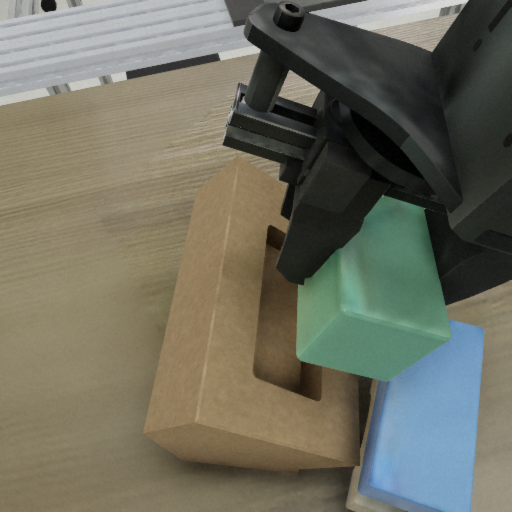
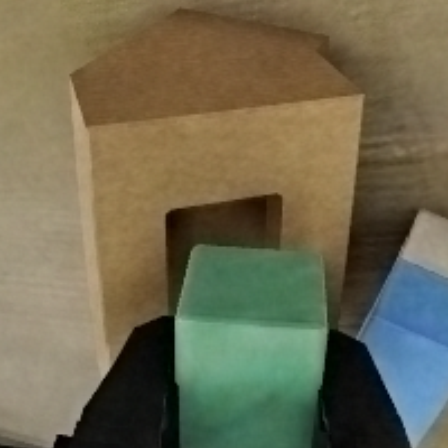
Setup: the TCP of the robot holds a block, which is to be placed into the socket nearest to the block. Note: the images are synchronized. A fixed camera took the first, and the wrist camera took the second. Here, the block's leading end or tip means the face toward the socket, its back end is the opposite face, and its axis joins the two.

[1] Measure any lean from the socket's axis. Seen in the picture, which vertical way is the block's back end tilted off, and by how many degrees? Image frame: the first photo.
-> Up, 18°
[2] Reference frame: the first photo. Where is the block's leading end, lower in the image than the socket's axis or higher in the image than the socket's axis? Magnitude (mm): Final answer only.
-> 0.0 mm
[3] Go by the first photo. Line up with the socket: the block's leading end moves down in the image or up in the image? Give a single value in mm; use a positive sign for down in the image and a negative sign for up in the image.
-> 0.0
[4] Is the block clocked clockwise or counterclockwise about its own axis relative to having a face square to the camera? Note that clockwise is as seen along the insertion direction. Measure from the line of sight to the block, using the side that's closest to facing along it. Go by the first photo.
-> Counterclockwise
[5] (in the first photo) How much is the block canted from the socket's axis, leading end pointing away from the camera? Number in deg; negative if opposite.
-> +15
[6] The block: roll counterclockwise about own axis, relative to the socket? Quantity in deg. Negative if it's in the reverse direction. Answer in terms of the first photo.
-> -2
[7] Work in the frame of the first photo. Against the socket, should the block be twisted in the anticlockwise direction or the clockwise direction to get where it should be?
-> anticlockwise
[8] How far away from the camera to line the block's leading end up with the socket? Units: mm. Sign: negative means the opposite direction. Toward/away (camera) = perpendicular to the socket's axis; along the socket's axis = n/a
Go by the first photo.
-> -0.1
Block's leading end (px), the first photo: (339, 288)
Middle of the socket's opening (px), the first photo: (293, 308)
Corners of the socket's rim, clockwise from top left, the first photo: (267, 222), (323, 255), (321, 402), (251, 378)
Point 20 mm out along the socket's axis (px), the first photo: (335, 290)
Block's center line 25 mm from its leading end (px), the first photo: (378, 242)
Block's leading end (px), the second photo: (252, 349)
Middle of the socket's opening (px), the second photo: (224, 296)
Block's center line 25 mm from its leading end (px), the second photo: (246, 419)
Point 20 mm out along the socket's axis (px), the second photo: (249, 345)
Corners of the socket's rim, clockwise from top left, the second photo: (164, 210), (284, 191), (273, 363), (172, 385)
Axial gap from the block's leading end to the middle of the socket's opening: 21.6 mm
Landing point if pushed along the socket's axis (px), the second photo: (224, 295)
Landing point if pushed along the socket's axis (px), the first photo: (293, 307)
